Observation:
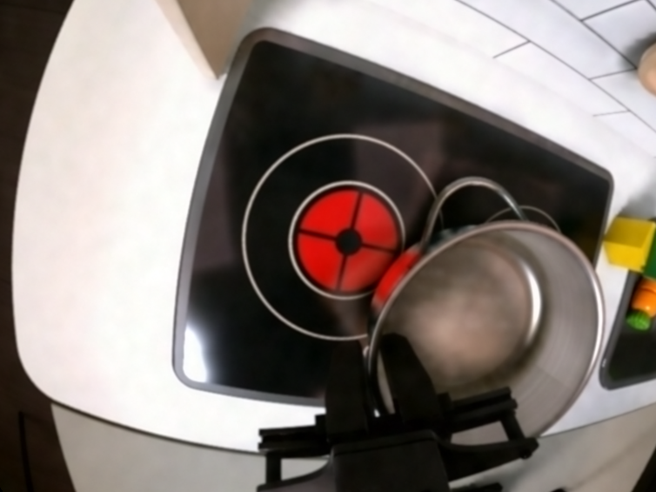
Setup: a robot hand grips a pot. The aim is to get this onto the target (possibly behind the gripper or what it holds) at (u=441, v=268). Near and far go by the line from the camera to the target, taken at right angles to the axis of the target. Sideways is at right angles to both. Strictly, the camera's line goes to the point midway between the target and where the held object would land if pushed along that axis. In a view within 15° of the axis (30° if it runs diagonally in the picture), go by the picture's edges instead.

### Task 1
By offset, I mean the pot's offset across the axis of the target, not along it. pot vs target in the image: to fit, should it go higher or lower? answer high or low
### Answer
high

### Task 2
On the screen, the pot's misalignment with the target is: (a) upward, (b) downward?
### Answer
(b) downward

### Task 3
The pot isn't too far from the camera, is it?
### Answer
Yes, it is.

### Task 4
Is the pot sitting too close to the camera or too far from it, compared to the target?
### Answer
Too far

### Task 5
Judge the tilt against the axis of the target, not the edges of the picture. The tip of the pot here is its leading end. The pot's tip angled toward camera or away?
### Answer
away

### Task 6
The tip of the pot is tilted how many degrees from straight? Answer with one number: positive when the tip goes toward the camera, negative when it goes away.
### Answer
-8°
